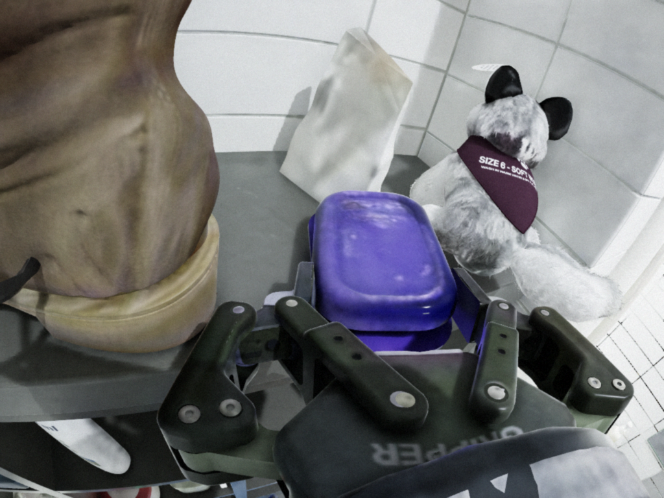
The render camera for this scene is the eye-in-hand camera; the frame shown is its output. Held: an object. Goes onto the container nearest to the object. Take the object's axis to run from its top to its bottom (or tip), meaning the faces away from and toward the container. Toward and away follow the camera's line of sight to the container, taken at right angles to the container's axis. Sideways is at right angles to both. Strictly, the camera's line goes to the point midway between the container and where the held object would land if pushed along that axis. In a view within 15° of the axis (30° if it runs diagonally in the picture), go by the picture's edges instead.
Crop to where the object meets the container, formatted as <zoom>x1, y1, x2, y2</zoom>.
<zoom>260, 160, 530, 430</zoom>
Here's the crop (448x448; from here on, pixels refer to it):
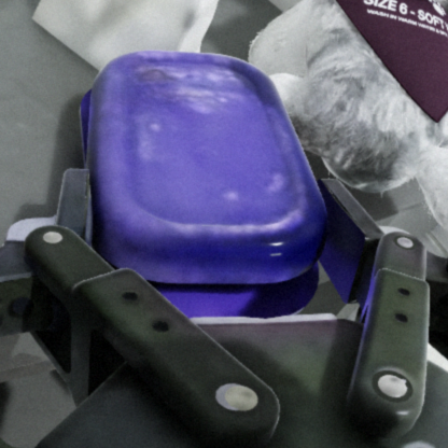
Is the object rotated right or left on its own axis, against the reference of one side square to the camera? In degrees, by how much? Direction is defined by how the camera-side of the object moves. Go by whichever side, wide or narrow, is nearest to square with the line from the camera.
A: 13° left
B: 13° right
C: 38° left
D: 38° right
B
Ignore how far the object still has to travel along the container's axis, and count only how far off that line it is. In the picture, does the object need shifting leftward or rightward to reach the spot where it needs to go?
It needs shifting rightward.
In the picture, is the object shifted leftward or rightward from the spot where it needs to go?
It's shifted leftward.
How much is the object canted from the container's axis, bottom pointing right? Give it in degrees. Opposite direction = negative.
9
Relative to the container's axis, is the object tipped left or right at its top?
Left
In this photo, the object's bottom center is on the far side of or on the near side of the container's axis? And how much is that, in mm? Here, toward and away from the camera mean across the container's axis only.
Far side, 4.1 mm
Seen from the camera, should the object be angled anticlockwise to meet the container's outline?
Yes
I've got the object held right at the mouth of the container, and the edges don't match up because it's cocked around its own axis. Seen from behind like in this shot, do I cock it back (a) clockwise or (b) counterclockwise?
b
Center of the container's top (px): (192, 178)
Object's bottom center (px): (196, 151)
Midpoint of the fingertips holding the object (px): (199, 190)
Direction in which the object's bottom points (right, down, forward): [-0.06, 0.78, 0.62]
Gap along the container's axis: 7.7 mm
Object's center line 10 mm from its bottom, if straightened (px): (205, 128)
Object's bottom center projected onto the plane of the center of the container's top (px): (189, 168)
